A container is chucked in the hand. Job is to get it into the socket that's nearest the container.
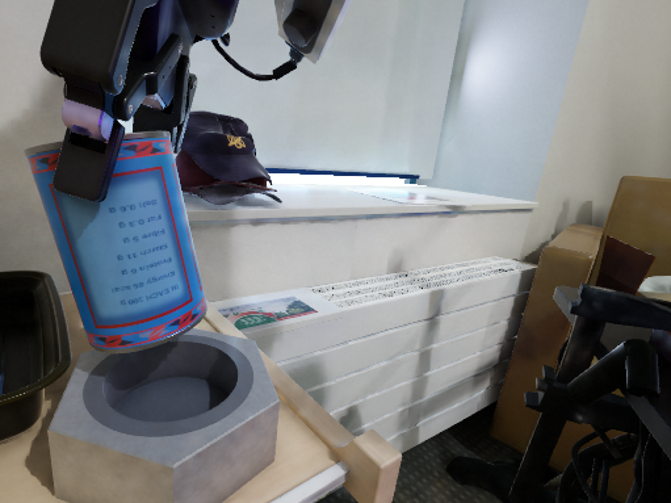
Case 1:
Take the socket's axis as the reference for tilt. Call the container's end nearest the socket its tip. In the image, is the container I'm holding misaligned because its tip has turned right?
Yes
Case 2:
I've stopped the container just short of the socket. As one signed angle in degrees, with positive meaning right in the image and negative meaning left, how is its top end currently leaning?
-12°
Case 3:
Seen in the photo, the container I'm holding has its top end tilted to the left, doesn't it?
Yes
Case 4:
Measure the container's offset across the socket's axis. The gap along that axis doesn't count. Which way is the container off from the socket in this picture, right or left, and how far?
Left, 13.2 mm
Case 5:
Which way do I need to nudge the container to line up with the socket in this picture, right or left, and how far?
Right, 13.2 mm
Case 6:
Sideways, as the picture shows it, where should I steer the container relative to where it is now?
Further right
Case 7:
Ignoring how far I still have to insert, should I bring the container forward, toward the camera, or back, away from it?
I should bring it forward.
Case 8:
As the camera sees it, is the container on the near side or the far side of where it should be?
the far side
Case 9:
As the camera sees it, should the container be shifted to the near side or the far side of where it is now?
the near side
